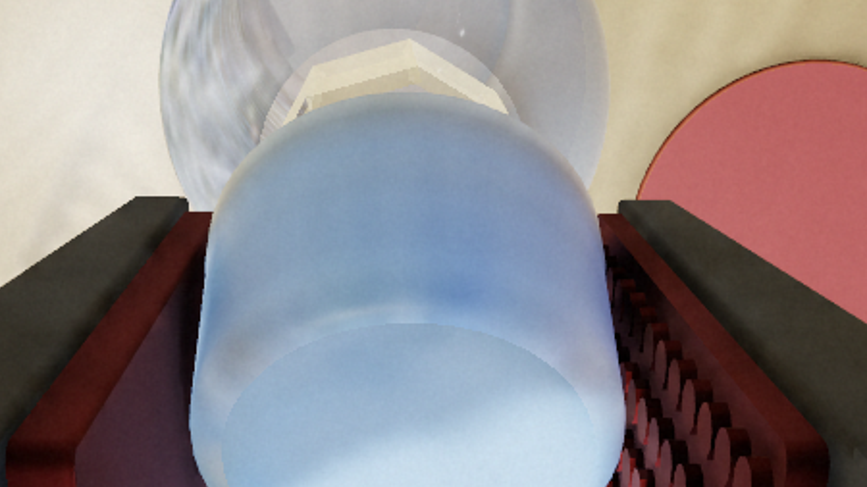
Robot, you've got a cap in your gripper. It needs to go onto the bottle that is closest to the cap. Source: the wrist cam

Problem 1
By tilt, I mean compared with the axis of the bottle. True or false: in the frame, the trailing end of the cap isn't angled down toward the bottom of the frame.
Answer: False
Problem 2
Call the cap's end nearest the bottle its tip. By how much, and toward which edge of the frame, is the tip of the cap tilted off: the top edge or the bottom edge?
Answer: 23° toward the top edge
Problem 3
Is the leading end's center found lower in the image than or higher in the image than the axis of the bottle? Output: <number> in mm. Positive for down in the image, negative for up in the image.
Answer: 0
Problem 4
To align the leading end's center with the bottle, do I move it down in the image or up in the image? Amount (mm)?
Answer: 0 mm
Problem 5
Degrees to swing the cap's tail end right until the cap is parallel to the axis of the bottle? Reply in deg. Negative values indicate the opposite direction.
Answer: +1
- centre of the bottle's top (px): (398, 215)
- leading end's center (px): (405, 259)
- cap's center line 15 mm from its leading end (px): (407, 387)
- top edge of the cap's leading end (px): (404, 83)
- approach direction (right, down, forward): [-0.04, -0.47, 0.88]
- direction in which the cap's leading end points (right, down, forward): [-0.02, -0.77, 0.64]
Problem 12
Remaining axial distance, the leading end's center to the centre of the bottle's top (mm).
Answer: Hard to tell when looking along the axis: probably 12 to 25 mm. A look from the side would settle it.
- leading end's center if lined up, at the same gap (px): (402, 263)
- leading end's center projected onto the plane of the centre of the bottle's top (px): (399, 212)
